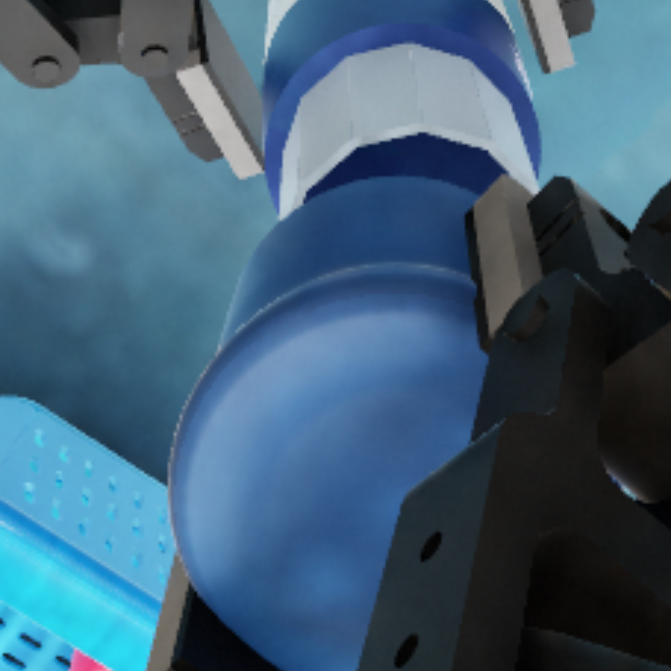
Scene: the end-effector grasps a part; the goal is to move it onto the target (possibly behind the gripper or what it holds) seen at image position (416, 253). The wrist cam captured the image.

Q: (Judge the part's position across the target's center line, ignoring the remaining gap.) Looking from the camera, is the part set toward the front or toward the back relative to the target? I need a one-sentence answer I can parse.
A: It is set toward the back.

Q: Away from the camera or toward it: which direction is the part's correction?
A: Toward the camera.

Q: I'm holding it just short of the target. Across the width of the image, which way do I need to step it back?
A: To the right.

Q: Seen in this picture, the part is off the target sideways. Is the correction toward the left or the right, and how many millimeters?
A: Toward the right, 3.8 mm

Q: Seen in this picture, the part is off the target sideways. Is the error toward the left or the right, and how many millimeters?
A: Toward the left, 3.8 mm

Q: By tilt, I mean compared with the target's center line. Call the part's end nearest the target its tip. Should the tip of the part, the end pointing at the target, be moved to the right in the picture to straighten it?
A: No

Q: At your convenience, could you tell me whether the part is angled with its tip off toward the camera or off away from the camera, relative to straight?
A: Away
